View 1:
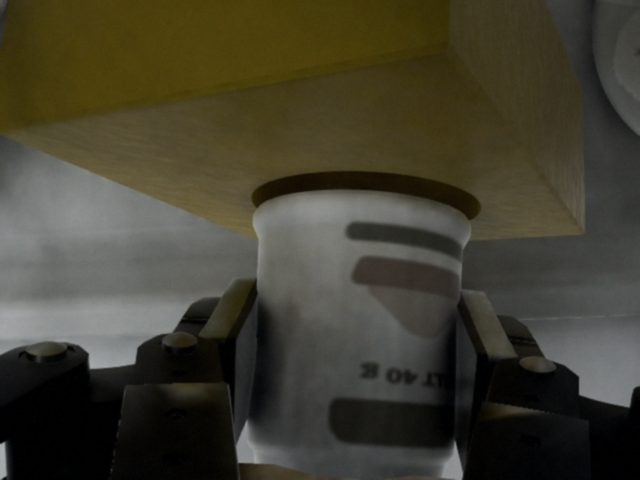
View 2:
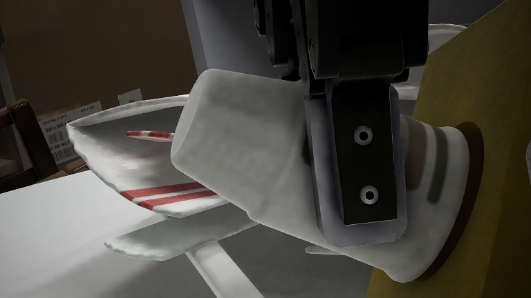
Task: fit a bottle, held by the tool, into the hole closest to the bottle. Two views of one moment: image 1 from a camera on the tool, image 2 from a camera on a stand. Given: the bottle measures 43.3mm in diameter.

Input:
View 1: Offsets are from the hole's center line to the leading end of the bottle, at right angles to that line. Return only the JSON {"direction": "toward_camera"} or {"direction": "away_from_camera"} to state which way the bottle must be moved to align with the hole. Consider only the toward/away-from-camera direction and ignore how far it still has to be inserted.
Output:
{"direction": "toward_camera"}
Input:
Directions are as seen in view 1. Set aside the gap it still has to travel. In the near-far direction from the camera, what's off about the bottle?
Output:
It's too far from the camera.
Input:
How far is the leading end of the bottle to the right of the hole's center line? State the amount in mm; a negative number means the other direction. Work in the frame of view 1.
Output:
-0.6
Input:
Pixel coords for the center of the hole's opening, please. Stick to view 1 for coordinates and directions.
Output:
(364,207)
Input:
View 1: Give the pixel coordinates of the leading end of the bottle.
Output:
(361,220)
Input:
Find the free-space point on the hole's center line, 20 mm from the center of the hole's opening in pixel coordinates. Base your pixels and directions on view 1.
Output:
(360,307)
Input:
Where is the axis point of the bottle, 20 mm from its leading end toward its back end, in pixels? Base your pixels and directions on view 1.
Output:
(356,319)
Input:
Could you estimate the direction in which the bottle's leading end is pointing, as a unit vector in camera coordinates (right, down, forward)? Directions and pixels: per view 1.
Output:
[0.06, -0.97, 0.23]
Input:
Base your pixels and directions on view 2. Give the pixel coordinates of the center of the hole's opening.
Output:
(440,201)
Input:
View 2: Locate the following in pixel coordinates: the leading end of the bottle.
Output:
(429,206)
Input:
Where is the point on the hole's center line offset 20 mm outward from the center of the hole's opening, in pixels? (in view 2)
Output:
(372,176)
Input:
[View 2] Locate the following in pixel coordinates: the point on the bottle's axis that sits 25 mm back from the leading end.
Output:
(344,174)
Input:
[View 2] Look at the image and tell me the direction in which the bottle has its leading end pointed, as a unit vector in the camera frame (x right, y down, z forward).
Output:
[0.92, 0.34, 0.21]
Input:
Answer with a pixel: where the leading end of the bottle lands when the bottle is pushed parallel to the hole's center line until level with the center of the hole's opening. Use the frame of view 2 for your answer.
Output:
(436,208)
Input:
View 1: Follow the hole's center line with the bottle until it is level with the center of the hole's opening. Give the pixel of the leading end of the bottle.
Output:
(361,210)
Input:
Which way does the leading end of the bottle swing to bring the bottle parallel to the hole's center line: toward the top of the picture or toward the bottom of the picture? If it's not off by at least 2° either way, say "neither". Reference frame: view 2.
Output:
neither
